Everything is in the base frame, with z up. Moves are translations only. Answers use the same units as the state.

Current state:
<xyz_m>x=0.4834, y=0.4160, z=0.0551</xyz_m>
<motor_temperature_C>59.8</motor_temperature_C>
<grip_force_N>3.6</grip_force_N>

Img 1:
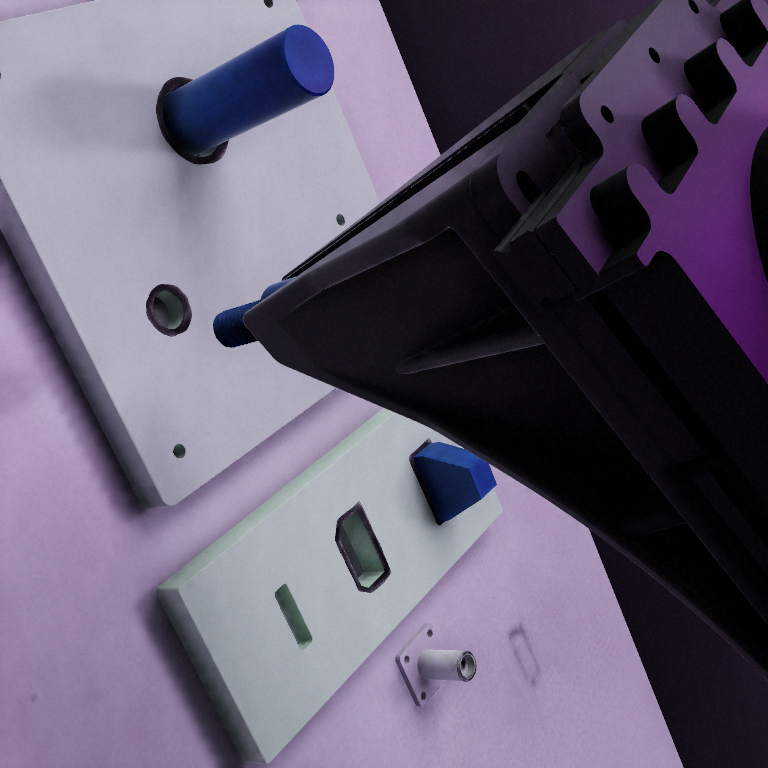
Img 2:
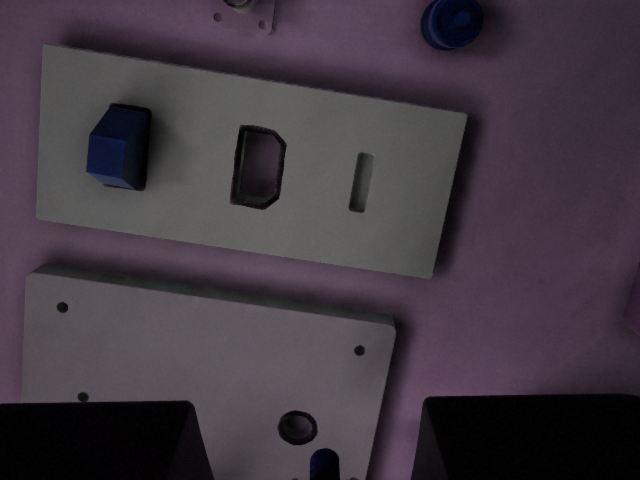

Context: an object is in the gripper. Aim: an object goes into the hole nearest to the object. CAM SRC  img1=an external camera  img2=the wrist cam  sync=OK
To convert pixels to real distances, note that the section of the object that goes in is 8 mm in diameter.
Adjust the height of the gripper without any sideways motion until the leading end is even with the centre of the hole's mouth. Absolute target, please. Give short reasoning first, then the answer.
Now at x=0.4834, y=0.4160, z=0.0551
Move by x=0.0000, y=0.0000, z=-0.0245
x: 0.4834 + 0.0000 = 0.4834
y: 0.4160 + 0.0000 = 0.4160
z: 0.0551 - 0.0245 = 0.0306
So: x=0.4834, y=0.4160, z=0.0306
